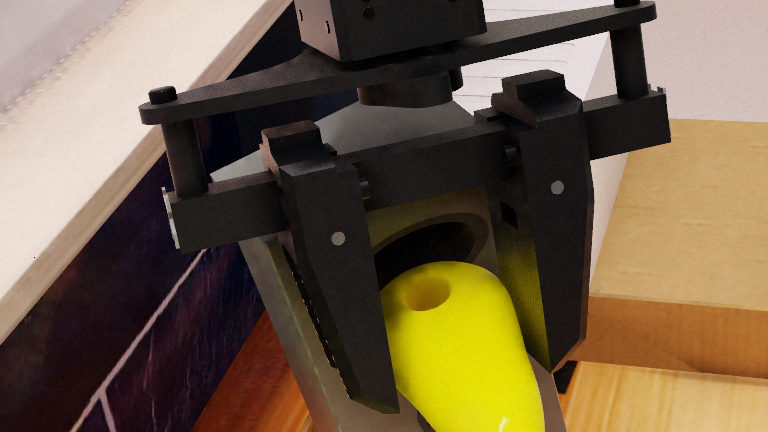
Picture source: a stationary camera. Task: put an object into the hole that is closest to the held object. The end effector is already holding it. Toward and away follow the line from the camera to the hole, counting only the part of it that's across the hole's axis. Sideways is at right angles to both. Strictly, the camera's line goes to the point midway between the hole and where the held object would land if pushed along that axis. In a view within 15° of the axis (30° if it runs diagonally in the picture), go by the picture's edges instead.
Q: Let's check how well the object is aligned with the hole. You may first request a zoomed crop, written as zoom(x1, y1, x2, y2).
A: zoom(330, 142, 620, 432)
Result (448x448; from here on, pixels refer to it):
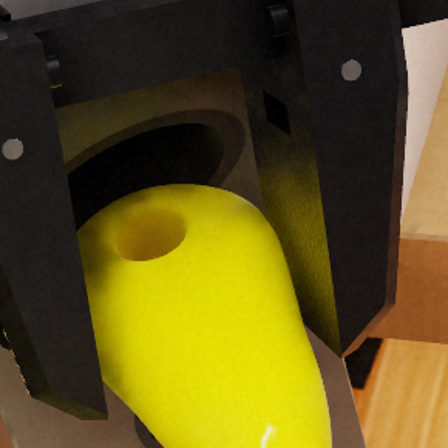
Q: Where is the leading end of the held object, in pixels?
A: [128, 207]
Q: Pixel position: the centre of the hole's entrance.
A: [124, 192]
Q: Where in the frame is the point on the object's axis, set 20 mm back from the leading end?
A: [182, 304]
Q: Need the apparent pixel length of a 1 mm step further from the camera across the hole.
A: 5.4
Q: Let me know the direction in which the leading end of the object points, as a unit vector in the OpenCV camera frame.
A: [-0.35, -0.63, 0.70]
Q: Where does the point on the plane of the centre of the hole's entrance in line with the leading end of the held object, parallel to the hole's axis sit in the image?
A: [123, 202]
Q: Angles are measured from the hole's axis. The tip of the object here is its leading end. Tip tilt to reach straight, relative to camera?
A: 7.2° away from the camera.
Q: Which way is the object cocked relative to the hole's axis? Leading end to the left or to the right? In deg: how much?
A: 10.6° right
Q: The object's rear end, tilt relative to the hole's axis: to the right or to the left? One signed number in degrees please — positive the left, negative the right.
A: 10.6
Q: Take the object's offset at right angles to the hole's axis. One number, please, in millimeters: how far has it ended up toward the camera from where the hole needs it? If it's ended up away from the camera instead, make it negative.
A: -1 mm
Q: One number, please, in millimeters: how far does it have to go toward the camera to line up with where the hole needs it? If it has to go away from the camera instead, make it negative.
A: +1 mm
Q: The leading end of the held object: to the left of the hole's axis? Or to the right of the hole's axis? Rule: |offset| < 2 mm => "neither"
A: neither
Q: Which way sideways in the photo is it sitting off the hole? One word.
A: left
